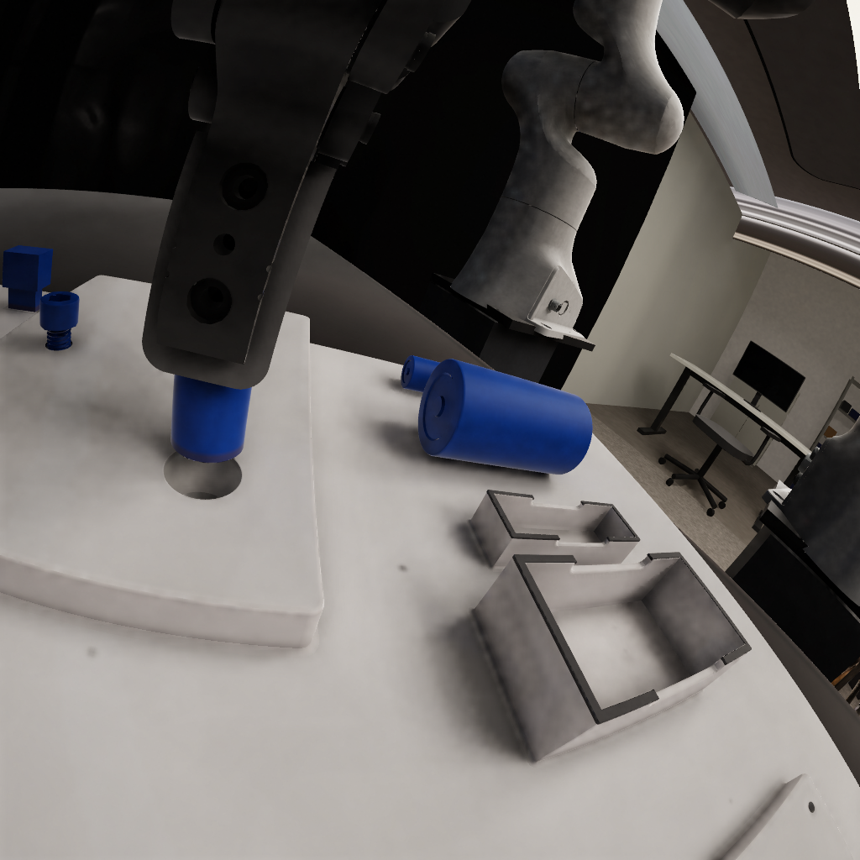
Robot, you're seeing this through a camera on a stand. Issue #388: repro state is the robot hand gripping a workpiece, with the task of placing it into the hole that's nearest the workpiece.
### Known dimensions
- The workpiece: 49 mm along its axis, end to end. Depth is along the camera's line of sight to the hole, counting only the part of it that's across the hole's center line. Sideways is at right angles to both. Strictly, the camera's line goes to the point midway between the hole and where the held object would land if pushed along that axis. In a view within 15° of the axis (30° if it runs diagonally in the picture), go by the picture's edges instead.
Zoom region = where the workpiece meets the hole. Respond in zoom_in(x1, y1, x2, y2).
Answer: zoom_in(110, 360, 300, 550)
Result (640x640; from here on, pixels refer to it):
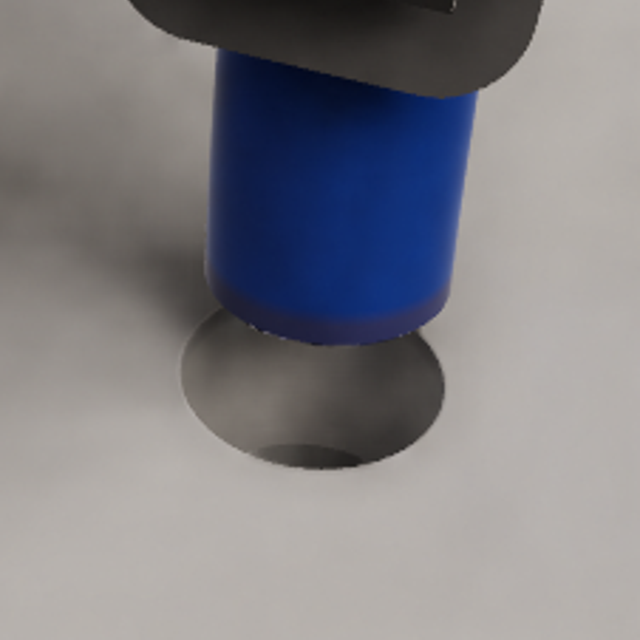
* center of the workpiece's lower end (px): (328, 279)
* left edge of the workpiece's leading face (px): (205, 268)
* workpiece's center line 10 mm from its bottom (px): (340, 136)
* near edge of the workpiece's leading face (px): (322, 351)
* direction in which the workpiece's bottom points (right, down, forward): [-0.31, 0.86, 0.39]
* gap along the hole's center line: 3.3 mm
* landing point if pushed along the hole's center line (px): (324, 320)
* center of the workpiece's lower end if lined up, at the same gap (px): (315, 330)
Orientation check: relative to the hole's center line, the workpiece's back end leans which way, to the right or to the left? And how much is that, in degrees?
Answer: left, 1 degree
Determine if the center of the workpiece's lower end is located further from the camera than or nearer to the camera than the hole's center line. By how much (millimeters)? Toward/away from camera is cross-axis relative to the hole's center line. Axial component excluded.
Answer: further, 5.3 mm
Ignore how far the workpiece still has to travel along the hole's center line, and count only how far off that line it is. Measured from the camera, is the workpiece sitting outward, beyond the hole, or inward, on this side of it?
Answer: Outward
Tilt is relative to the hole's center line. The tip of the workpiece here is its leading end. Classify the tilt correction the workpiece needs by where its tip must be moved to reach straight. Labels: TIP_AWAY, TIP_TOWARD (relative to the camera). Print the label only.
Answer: TIP_AWAY
